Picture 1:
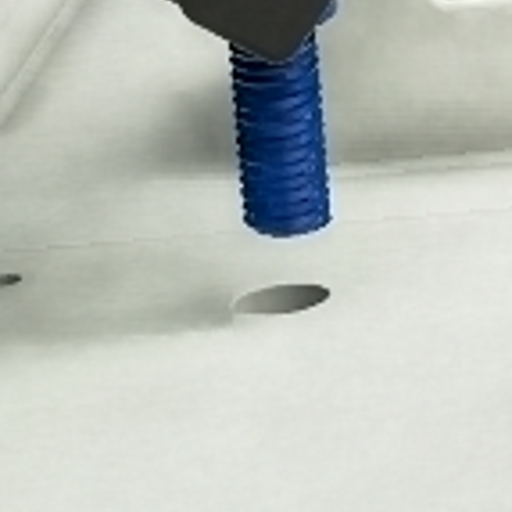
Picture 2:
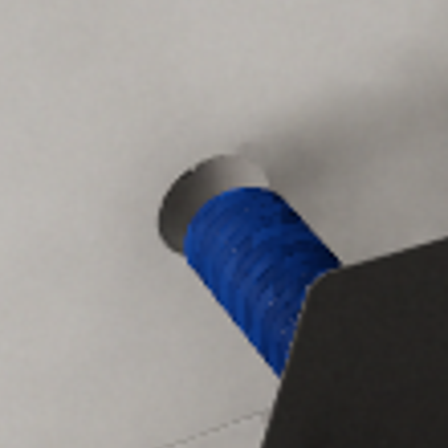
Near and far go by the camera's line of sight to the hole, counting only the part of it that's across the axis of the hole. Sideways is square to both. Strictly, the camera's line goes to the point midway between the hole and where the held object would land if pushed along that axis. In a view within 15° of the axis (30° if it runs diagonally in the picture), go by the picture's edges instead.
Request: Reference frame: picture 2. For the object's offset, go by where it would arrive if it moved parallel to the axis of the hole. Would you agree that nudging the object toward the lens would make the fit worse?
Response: Yes
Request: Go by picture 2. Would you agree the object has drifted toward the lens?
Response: Yes
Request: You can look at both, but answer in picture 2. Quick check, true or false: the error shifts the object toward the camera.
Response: True
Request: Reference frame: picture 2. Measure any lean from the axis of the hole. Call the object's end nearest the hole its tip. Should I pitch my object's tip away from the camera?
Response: No.
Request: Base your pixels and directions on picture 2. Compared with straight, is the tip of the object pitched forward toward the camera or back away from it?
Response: The tip is pitched back away from the camera.
